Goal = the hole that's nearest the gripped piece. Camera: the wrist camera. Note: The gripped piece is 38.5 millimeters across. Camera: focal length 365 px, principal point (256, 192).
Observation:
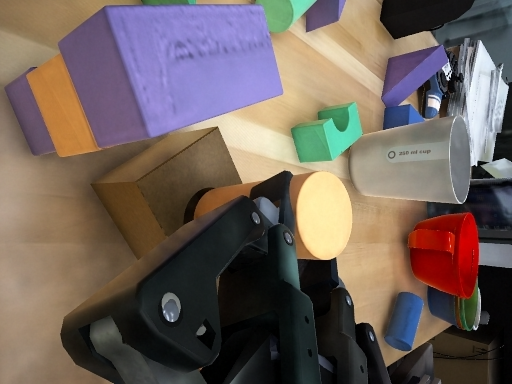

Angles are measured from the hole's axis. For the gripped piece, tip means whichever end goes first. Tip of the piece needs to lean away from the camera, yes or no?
No
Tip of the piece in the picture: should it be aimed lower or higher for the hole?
higher
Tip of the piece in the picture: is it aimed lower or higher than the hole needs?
lower
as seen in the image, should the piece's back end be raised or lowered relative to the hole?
it should be lowered.
